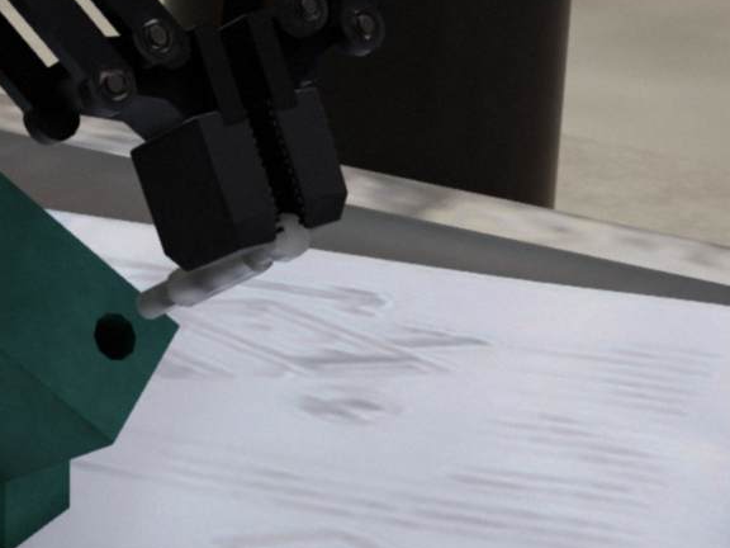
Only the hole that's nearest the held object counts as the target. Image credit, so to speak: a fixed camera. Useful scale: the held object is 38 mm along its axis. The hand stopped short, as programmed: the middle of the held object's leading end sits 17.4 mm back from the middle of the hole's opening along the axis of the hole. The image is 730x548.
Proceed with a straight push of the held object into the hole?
Not yet. Move the held object 2.5 mm down in the image and 4.4 mm away from the camera. Then push it straight in.
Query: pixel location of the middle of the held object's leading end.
(148, 305)
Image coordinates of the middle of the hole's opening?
(115, 336)
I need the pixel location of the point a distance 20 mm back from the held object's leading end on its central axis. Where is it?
(220, 269)
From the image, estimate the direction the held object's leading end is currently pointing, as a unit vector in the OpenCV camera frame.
[-0.57, 0.28, 0.78]
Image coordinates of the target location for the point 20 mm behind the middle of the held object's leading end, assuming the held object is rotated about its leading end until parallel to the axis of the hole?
(224, 273)
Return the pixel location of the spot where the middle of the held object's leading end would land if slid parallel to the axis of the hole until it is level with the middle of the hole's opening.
(87, 331)
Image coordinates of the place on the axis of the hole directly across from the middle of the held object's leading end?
(176, 311)
